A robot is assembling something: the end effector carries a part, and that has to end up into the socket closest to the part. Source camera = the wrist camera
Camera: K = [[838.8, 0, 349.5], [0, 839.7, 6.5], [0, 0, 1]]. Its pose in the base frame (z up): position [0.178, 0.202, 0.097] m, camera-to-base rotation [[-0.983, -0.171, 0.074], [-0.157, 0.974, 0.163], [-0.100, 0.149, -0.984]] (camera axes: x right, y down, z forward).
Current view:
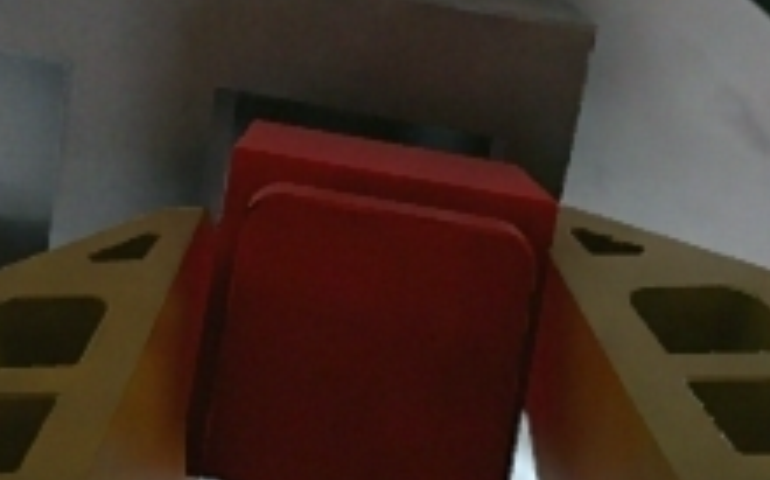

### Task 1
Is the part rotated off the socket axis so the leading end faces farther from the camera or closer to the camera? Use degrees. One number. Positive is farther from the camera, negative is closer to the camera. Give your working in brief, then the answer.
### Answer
If it were straight, the part would be seen about 27° from end-on
It's seen about 18° from end-on
Its tail end leans 27 - 18 = 9° closer to the camera, so its leading end points farther from the camera
Answer: 9

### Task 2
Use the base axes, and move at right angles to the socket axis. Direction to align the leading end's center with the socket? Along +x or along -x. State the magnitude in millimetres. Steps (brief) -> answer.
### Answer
Move right ≈ -3.8 mm, along [-1.00, 0.05, 0.00]
Move farther from the camera ≈ 1.6 mm, along [0.05, 1.00, 0.00]
x: -3.8 × -1.0 + 1.6 × 0.05 = 3.9 mm
Answer: +x, 3.9 mm

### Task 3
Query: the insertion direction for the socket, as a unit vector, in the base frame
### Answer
[0.00, 0.00, -1.00]

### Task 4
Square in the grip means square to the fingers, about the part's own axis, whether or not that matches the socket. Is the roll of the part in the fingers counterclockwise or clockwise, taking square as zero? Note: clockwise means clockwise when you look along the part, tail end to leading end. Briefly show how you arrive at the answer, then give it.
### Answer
Across its leading end, its midline runs from [230, 252] to [495, 297]
Square in the fingers, that would run from [228, 275] to [497, 273]
So it's rolled about 10° clockwise
Answer: clockwise

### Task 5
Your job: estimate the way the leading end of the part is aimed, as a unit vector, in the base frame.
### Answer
[0.08, 0.16, -0.98]

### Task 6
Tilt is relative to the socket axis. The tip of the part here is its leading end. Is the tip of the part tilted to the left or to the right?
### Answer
The tip is tilted to the left.

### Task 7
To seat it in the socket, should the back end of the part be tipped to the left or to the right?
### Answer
left

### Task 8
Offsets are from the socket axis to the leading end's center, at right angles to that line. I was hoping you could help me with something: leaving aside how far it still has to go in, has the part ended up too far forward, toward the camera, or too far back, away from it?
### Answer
forward

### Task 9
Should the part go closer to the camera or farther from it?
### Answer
Farther

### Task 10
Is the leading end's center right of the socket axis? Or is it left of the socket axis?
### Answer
right

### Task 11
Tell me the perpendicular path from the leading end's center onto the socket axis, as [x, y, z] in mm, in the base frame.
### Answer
[3.9, 1.4, 0.0]
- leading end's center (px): [363, 274]
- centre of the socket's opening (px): [336, 250]
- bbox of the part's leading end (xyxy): [207, 119, 518, 429]
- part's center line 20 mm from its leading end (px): [368, 343]
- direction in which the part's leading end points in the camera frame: [-0.01, 0.00, 1.00]
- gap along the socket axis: 7.9 mm
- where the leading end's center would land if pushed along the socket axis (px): [368, 245]
